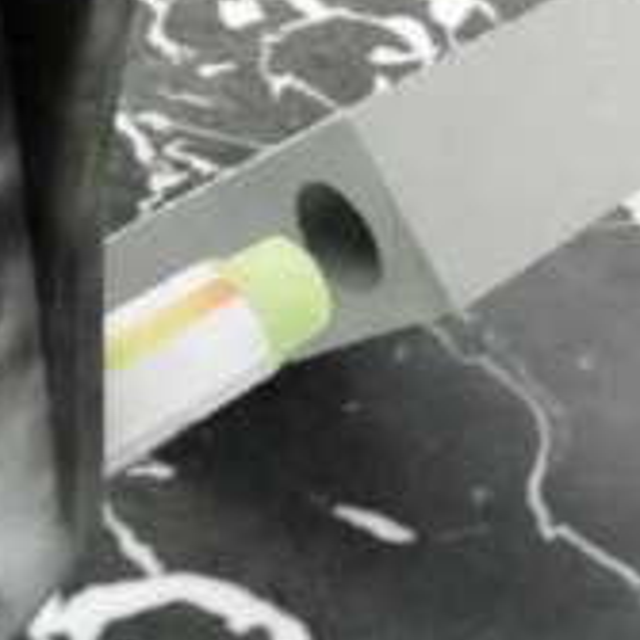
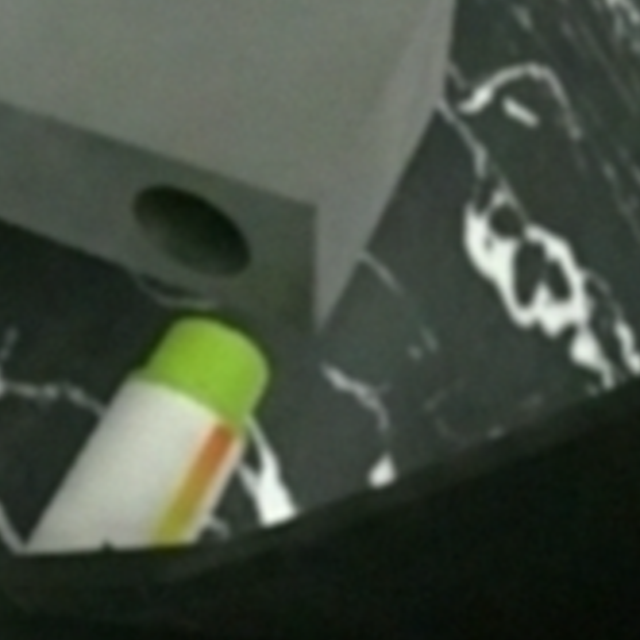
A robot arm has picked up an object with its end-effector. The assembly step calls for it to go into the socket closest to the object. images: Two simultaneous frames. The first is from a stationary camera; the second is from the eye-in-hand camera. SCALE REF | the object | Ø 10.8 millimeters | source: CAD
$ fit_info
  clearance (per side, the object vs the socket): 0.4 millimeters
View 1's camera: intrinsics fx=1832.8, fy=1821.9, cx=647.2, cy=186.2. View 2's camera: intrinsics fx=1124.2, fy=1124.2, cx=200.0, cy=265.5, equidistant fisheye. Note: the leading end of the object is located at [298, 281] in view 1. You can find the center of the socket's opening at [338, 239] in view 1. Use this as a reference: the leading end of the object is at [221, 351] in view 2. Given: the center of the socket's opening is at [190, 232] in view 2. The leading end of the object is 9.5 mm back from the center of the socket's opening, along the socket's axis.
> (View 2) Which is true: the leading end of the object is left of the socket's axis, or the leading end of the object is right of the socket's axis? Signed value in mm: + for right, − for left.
7
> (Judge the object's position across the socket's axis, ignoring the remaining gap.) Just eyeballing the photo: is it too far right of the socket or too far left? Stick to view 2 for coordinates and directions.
It's too far right.
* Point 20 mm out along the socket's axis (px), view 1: [156, 347]
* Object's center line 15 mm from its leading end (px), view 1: [151, 369]
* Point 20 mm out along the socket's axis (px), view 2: [76, 413]
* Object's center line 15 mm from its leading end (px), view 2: [135, 501]
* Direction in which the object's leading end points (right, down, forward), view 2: [0.45, -0.74, 0.50]
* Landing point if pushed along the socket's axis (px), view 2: [269, 266]
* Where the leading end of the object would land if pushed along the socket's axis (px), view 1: [382, 230]
